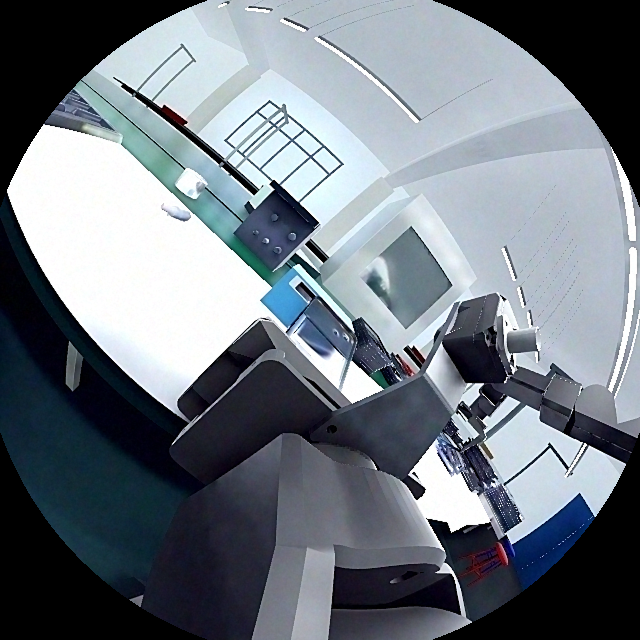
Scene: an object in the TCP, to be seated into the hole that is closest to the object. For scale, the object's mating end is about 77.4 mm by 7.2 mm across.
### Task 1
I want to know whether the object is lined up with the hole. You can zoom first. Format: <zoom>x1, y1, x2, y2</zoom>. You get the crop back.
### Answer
<zoom>280, 250, 400, 370</zoom>
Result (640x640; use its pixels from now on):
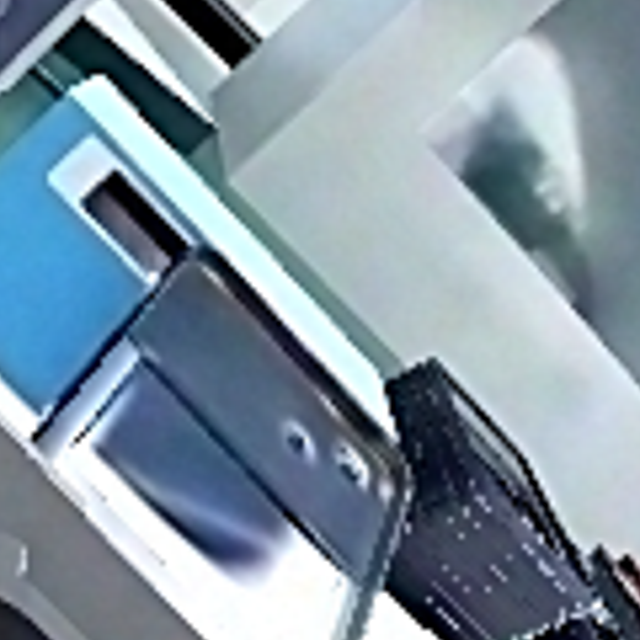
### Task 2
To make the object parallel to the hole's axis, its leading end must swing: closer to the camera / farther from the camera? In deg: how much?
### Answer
Farther, 10°
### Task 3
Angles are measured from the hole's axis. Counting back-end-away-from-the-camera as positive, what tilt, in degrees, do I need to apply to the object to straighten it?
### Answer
-10 degrees
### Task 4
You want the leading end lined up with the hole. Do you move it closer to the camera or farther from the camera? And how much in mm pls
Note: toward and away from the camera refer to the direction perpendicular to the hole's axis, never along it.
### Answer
Closer, 9.3 mm
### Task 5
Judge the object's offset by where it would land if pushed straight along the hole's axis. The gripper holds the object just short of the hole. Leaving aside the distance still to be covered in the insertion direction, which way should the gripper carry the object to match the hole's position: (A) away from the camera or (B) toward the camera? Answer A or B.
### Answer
B
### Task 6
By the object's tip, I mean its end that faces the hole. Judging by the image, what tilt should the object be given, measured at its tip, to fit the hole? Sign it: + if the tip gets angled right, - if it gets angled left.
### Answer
-15°
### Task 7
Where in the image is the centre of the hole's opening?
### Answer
[214, 309]
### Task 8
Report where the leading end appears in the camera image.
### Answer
[303, 360]
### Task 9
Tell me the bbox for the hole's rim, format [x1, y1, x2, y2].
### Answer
[77, 166, 347, 445]
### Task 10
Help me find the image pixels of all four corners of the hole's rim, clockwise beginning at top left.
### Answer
[77, 202], [115, 166], [347, 413], [308, 445]
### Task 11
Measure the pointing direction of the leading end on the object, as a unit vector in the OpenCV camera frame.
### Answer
[0.29, -0.45, 0.85]
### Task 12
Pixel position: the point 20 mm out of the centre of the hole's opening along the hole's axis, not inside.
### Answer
[211, 332]
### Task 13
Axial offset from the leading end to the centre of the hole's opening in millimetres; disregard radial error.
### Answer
Unclear when looking along the axis: about 0 to 29 mm. A side view would settle it.
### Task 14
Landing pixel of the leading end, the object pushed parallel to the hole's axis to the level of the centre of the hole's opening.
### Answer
[301, 347]
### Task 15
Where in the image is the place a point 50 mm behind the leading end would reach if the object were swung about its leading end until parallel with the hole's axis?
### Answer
[311, 435]
